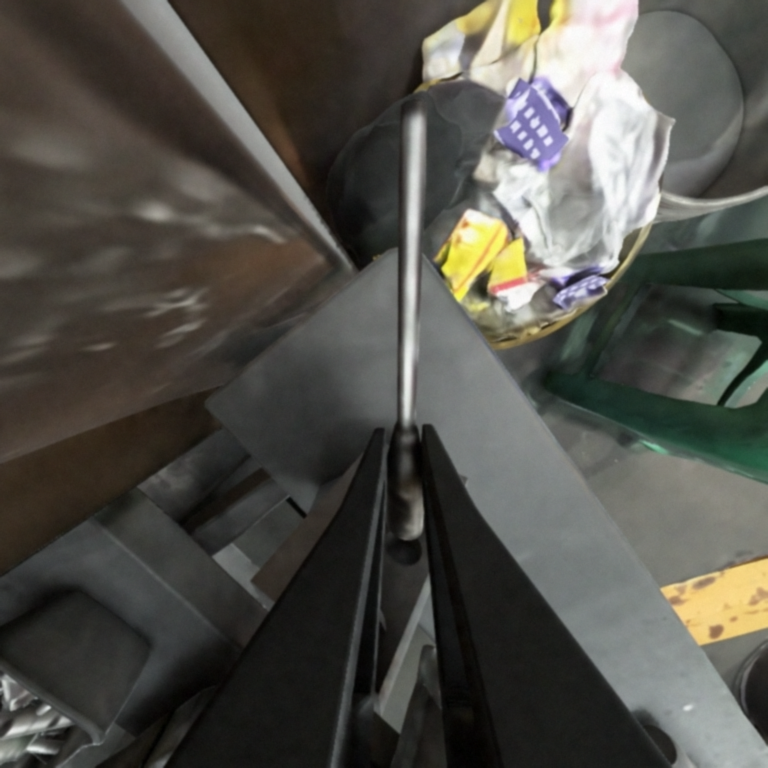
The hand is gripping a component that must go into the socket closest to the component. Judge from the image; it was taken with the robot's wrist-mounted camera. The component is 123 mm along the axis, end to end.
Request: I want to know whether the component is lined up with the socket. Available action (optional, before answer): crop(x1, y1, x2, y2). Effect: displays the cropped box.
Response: crop(310, 400, 530, 620)
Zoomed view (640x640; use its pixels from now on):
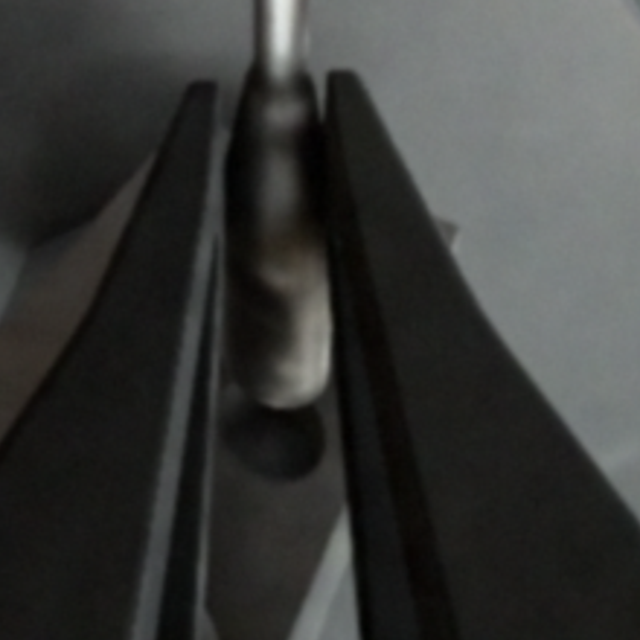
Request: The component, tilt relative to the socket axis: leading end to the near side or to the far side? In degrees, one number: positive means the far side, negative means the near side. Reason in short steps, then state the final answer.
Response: If it were straight, the component would be seen about 31° from end-on
It's seen about 36° from end-on
Its back end leans 36 - 31 = 5° to the far side, so its leading end points to the near side
Answer: -5
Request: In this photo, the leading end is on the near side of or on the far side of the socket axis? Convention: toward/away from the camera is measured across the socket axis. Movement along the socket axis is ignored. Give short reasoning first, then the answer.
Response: Leading end at (273, 362), socket at (269, 425)
Gap along the axis ≈ 6.6 mm
Pushed straight in, it lands at (272, 389)
Its miss has a component of 35.8 px to the far side
Scale that way ≈ 7.3 px/mm
Offset = 35.8 / 7.3 = 4.9 mm
Answer: far side
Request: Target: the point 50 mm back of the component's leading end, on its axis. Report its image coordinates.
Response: (282, 58)
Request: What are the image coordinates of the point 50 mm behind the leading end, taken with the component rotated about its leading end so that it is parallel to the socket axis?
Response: (282, 83)
